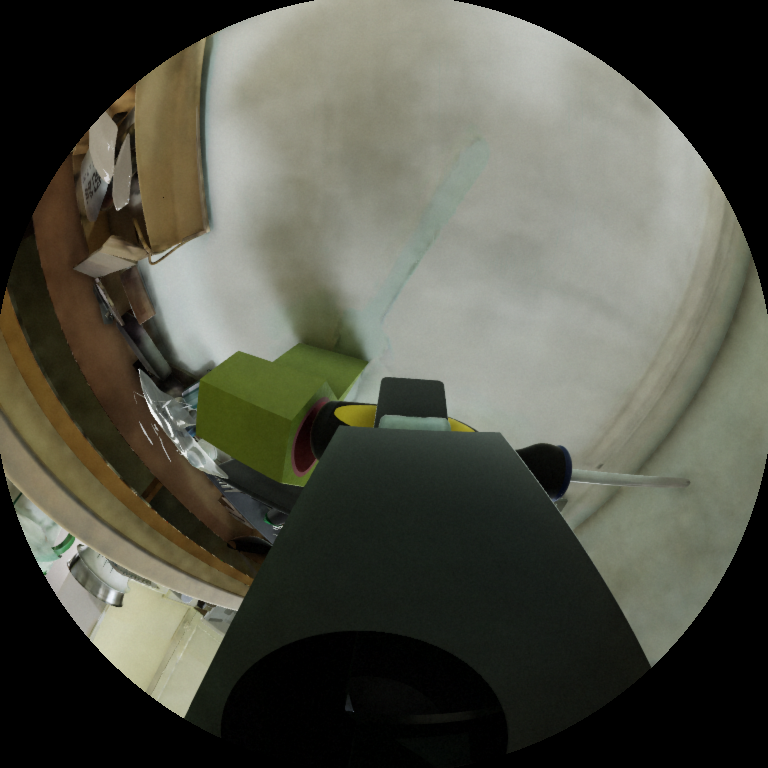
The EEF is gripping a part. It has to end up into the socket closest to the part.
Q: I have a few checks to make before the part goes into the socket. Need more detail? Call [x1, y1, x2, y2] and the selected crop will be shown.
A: [230, 340, 410, 520]
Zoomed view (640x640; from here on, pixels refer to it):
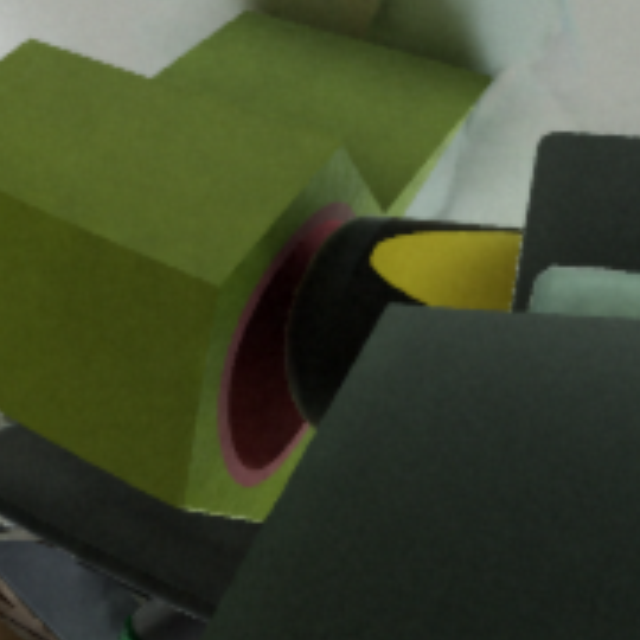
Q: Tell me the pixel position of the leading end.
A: [310, 315]
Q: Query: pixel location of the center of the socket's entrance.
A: [297, 347]
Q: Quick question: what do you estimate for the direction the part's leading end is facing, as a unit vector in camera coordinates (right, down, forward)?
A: [-0.97, -0.19, 0.15]
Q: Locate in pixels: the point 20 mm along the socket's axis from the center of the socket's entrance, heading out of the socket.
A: [462, 410]
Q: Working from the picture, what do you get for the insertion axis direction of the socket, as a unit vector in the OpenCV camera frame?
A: [-0.94, -0.28, 0.19]
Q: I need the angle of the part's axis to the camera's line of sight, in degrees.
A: 69°
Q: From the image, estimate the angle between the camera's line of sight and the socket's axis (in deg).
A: 69°
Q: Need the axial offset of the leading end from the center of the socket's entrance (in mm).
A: 1.6 mm
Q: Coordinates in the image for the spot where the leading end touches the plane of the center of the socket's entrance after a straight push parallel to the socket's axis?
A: [297, 310]
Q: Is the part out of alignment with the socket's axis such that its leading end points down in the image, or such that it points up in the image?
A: Down
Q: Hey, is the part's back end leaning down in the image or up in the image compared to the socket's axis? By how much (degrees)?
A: Up, 6°
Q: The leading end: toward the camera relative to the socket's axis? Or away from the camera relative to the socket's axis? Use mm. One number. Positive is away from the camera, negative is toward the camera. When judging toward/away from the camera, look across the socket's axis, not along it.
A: -3.9
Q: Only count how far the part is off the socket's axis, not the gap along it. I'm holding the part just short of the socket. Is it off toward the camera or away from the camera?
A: It's off toward the camera.
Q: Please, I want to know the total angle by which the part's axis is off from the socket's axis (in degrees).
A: 6°
